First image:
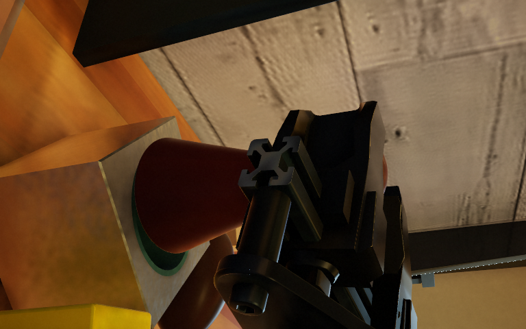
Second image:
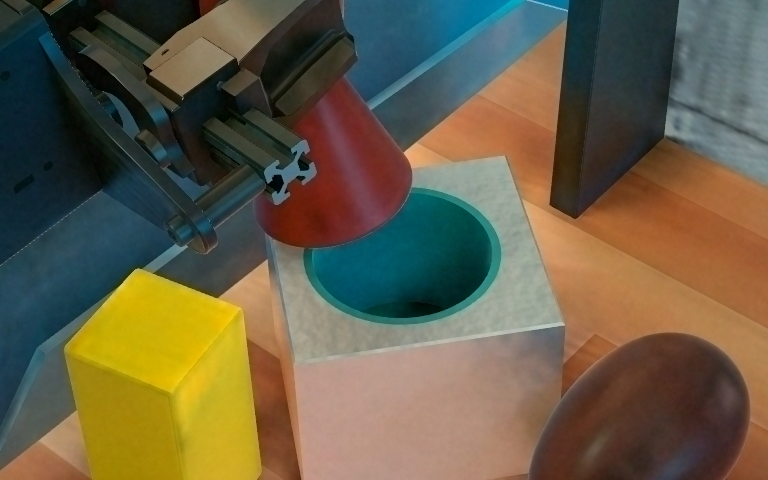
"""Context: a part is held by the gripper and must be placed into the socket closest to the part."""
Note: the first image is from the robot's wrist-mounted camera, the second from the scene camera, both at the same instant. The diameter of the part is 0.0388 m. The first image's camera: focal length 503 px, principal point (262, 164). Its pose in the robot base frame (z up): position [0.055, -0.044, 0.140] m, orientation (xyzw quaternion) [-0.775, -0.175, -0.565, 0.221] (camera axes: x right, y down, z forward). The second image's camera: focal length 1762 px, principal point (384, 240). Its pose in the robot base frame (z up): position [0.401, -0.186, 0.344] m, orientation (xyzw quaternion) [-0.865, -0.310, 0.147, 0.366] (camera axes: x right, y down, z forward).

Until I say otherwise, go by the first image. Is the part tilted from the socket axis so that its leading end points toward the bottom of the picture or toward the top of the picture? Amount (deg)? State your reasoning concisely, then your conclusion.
Leading end at (172, 195)
50 mm back along its center line: (310, 177)
If it were straight, that would be at (318, 174)
The difference has a component of 2.3 px toward the bottom of the picture
At about 3.32 px/mm, that's 2.3 / 3.32 = 0.7 mm
Its back end leans asin(0.7 / 50) = 1° that way, so its leading end points toward the top of the picture
=> 1° up

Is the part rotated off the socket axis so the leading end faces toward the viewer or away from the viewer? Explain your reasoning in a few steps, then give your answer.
If it were straight, the part would be seen about 64° from end-on
It's seen about 53° from end-on
Its back end leans 64 - 53 = 11° toward the viewer, so its leading end points away from the viewer
=> Away

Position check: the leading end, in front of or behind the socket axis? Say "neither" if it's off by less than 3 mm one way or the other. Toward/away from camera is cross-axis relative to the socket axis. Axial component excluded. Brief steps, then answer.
The first image: leading end at (172, 195), socket at (165, 212)
The second image: leading end at (333, 193), socket at (402, 253)
Let g be the gap along the axis, d the offset away from the first image's camera, and s the offset downward in the first image
s ≈ -5.6 mm
In the first image it looks 3.1 mm out along the axis: 0.89 g + 0.45 d + 0.01 s = 3.1
In the second image it looks -15.9 mm across the axis (right is positive): 0.99 d - 0.17 s = -15.9
Solving: g = 12.2 mm, d = -17.0 mm
=> In front
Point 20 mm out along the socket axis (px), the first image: (214, 205)
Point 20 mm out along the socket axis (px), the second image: (400, 190)
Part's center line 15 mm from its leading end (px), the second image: (318, 145)
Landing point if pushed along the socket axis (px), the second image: (335, 230)
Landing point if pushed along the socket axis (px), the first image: (140, 199)

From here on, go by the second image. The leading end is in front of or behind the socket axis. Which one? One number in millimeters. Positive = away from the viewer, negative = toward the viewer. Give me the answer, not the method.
8.8
